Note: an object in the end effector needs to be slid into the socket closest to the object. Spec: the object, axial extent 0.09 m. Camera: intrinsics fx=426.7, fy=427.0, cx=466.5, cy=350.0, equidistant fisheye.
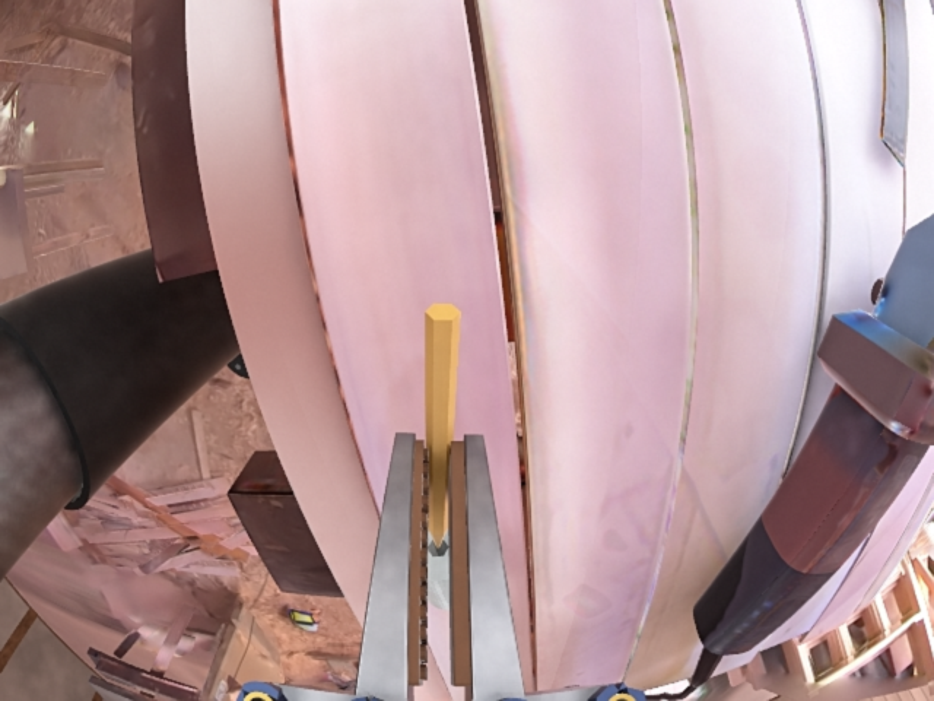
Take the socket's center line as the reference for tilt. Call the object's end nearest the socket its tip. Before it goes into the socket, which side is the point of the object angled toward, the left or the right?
It's angled toward the left.
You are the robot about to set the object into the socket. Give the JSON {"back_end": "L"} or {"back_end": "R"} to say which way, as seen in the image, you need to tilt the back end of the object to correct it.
{"back_end": "L"}
